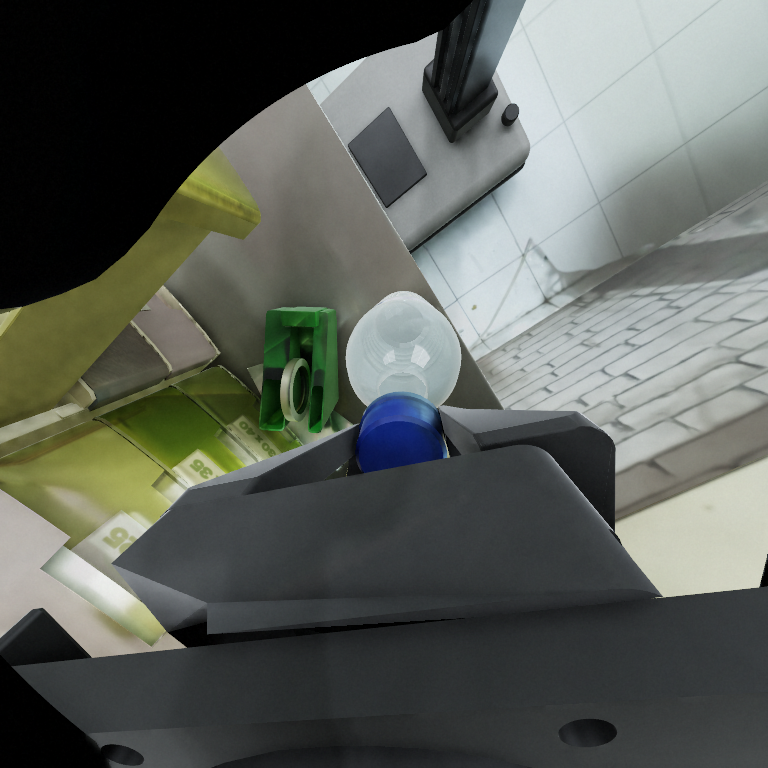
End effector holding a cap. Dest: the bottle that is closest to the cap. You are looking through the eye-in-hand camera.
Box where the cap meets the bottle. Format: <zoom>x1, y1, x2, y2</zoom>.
<zoom>350, 350, 490, 490</zoom>
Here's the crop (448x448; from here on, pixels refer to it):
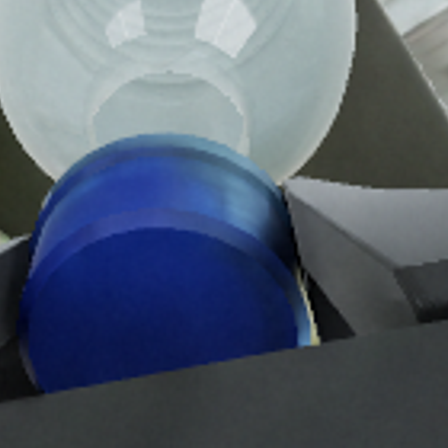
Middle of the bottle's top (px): (167, 148)
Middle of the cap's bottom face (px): (165, 255)
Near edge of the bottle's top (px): (168, 71)
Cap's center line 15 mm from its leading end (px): (162, 321)
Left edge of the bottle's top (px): (87, 147)
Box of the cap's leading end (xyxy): [33, 132, 300, 366]
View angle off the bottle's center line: 22 degrees
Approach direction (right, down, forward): [0.06, -0.33, 0.94]
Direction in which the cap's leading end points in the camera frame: [0.08, -0.37, 0.93]
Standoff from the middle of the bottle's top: 30.1 mm
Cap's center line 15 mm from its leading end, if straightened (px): (164, 317)
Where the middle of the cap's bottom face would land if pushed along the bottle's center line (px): (166, 166)

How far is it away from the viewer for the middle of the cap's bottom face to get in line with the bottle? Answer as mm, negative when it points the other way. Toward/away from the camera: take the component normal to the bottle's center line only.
-3.1

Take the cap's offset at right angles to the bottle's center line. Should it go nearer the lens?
Yes

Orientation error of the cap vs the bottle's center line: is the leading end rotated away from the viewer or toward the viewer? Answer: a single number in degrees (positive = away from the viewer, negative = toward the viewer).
-2

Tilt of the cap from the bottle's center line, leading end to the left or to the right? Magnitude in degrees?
1 degree right
